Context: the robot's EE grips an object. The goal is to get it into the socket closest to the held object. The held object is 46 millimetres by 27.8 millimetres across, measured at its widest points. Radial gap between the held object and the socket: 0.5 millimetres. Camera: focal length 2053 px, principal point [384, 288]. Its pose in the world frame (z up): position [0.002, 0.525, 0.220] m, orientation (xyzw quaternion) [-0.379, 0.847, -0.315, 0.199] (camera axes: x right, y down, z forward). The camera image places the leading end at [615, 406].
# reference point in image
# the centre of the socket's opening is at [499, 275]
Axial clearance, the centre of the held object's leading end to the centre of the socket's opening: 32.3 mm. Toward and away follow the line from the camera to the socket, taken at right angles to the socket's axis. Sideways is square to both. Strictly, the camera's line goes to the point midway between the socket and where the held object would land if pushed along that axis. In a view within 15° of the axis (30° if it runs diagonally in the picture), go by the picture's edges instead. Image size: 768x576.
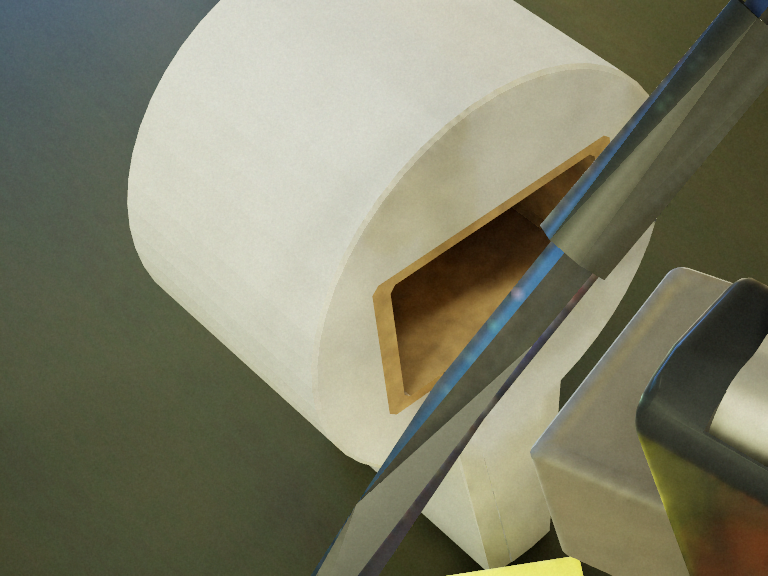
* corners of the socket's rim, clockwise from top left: [389, 288], [594, 151], [598, 264], [405, 399]
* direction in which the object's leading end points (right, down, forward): [-0.77, -0.29, 0.57]
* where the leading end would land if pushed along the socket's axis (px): [489, 306]
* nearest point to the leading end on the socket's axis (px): [627, 374]

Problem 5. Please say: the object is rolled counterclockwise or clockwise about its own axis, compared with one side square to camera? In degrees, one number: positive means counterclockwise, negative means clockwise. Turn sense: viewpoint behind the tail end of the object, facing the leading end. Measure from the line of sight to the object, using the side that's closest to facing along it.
-32

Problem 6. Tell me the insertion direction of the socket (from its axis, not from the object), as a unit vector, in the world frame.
[1.00, 0.00, 0.00]

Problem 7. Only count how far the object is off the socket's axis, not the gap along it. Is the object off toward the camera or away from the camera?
away from the camera

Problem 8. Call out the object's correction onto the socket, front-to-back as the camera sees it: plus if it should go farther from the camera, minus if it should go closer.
-3.5 mm

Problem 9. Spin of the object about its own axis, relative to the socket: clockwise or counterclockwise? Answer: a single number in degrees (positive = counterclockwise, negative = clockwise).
6

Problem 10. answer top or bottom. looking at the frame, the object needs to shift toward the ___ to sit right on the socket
top

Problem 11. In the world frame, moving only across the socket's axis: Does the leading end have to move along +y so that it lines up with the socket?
no

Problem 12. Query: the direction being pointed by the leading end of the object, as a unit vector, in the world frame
[0.97, 0.22, -0.14]

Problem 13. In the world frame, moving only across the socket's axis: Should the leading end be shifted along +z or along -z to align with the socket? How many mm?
+z, 5.7 mm

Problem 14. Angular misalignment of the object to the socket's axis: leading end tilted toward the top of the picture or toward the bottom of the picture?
down
